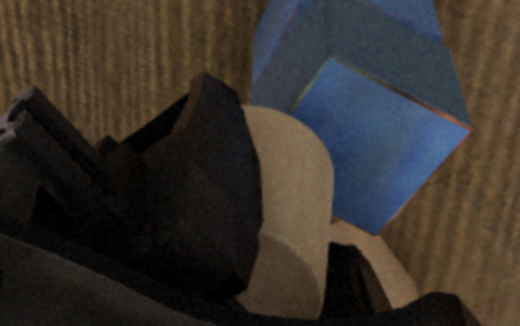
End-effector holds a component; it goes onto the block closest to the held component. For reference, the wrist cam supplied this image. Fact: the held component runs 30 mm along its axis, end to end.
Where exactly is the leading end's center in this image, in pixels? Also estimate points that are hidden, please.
[250, 171]

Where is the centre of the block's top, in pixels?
[356, 152]

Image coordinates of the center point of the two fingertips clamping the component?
[237, 205]

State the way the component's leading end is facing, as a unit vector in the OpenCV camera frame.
[0.17, -0.58, 0.79]

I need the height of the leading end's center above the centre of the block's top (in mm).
4.8 mm

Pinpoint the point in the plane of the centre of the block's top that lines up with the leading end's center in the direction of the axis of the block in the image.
[251, 156]

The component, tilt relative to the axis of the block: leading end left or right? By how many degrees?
Right, 5 degrees

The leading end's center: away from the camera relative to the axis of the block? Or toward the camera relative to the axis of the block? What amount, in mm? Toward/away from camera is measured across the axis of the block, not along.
Away, 0.5 mm

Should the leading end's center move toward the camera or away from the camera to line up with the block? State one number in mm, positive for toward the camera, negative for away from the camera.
0.5

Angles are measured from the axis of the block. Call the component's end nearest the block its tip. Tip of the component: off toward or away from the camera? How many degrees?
Toward, 4°

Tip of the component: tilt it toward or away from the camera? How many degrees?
Away, 4°

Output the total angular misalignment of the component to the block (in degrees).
6 degrees
